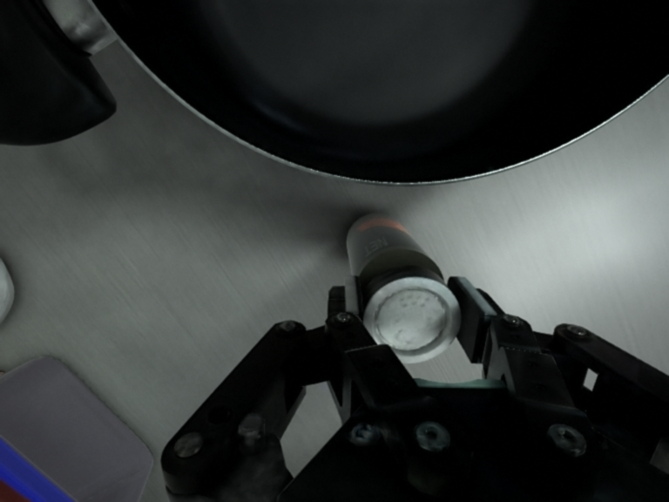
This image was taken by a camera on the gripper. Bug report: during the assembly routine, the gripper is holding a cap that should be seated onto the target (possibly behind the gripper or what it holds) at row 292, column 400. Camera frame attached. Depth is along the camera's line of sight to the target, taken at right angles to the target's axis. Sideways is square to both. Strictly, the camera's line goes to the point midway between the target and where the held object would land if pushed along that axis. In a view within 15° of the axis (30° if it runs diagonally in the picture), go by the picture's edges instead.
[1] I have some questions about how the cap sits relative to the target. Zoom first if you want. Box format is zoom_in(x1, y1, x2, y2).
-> zoom_in(280, 220, 480, 420)
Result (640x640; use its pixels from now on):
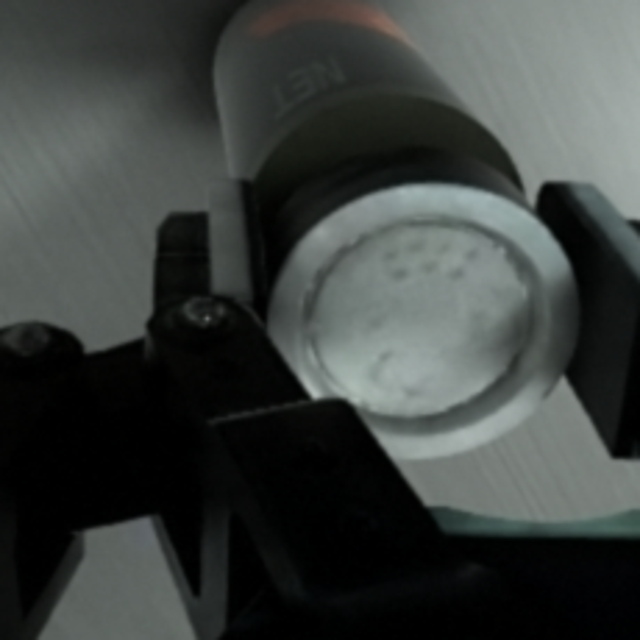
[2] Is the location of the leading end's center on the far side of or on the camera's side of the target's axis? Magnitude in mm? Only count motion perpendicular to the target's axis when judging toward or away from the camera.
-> 5 mm to the far side
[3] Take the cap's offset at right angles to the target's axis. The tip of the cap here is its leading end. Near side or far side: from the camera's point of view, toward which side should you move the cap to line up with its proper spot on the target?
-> Near side
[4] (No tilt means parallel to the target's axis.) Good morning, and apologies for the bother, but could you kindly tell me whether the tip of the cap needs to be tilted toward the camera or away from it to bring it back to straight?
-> Away
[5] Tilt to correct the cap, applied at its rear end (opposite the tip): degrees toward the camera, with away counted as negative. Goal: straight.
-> 4°
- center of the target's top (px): (385, 231)
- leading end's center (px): (401, 280)
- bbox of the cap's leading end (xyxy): [255, 146, 547, 403]
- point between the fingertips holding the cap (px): (388, 232)
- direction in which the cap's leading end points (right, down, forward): [-0.01, -0.35, 0.94]
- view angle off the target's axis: 25°
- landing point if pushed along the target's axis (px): (394, 264)
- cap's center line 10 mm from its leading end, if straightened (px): (416, 314)
